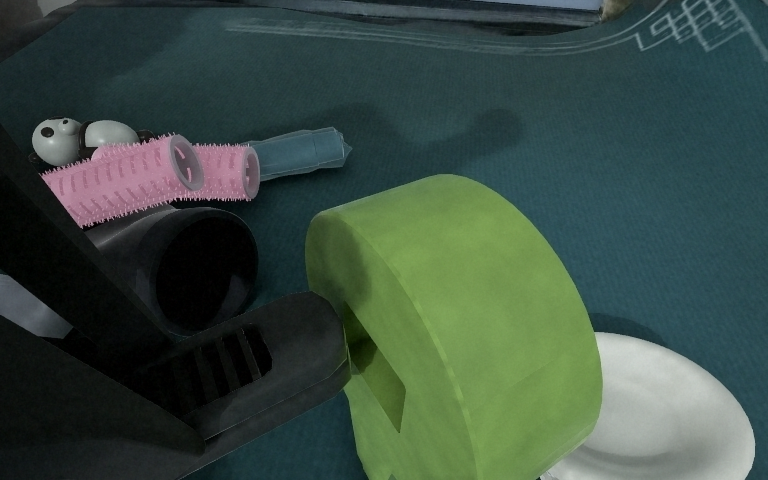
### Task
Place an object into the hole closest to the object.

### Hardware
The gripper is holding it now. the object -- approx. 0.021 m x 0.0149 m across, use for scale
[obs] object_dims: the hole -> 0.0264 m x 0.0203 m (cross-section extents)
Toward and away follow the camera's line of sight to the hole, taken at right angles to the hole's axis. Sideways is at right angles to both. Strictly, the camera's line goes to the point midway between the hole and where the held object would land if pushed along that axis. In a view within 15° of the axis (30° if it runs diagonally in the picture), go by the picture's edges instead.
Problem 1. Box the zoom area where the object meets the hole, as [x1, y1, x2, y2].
[110, 140, 450, 480]
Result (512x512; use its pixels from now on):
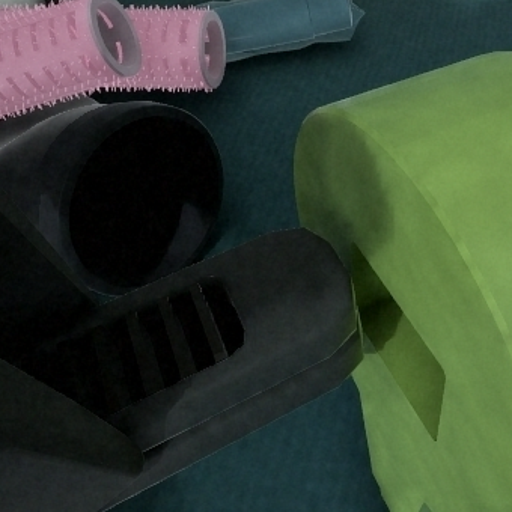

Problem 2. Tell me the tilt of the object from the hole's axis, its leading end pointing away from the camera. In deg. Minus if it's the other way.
-6

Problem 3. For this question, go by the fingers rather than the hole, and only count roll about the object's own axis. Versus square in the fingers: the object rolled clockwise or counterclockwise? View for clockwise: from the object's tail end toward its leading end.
counterclockwise

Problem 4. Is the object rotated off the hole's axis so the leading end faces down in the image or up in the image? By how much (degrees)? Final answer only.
1° up

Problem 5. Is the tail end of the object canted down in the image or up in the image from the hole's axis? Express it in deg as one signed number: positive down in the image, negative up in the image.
1
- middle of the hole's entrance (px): [393, 339]
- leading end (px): [347, 286]
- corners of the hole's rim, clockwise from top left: [351, 237], [446, 373], [436, 444], [353, 314]
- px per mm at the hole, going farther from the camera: 1.9
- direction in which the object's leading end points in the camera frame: [0.87, -0.37, 0.32]
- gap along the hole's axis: 3 mm
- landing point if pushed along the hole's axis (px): [366, 278]
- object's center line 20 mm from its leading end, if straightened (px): [218, 345]
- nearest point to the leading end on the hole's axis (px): [373, 349]
